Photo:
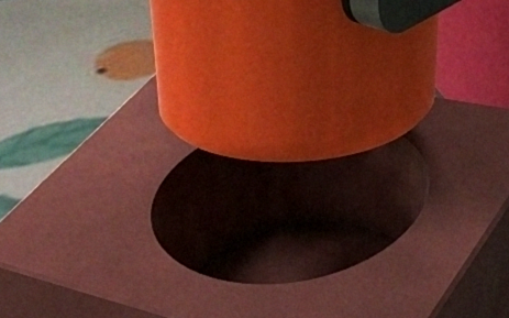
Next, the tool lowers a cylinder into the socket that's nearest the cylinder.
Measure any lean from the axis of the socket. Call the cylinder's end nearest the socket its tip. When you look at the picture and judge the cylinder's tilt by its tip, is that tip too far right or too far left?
The tip is too far left.
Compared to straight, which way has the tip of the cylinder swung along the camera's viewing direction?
Toward the camera
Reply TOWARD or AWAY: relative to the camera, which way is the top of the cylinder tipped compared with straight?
AWAY
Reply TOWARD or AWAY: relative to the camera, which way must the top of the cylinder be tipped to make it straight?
TOWARD
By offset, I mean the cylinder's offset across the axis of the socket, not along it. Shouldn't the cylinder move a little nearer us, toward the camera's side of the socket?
Yes
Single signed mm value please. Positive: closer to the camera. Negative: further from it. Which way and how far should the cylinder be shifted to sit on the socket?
10
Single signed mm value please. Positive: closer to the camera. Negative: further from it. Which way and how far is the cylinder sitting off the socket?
-10
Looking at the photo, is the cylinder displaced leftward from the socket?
No
